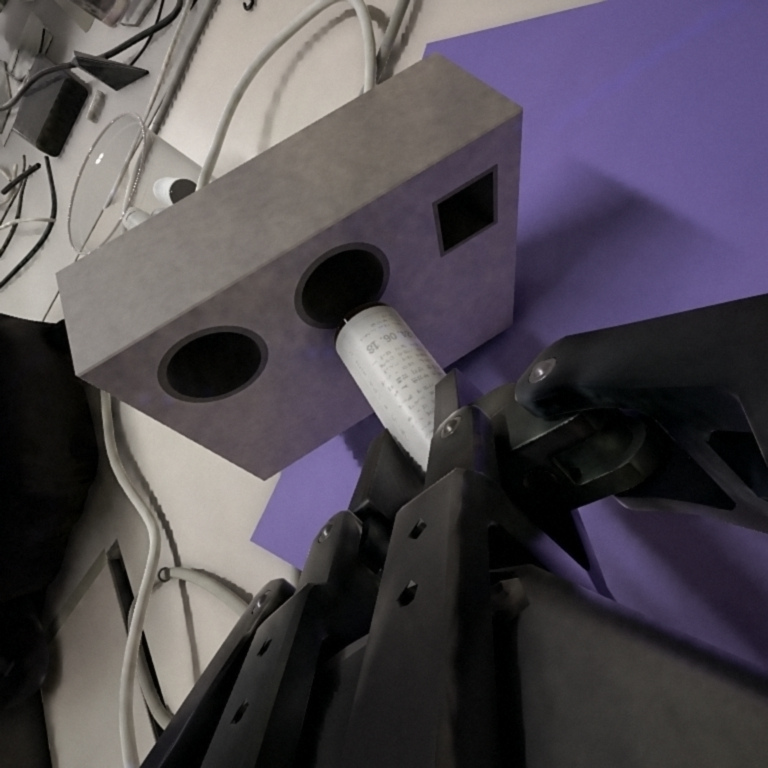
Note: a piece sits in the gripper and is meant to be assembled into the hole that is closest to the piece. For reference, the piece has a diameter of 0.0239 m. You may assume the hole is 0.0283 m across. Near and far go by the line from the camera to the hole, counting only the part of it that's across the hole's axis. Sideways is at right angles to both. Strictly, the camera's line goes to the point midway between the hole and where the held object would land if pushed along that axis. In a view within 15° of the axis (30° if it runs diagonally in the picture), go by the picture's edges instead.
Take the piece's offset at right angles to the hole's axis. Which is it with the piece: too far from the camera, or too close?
Too far from the camera, 15.0 mm.
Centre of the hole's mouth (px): (344, 288)
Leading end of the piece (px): (363, 327)
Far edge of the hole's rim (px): (360, 312)
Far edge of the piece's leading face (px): (375, 343)
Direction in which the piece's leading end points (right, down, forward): [-0.48, -0.71, 0.51]
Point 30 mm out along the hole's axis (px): (391, 354)
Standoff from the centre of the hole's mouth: 5.2 mm
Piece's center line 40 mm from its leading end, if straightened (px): (426, 417)
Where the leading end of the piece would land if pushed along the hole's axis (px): (356, 317)
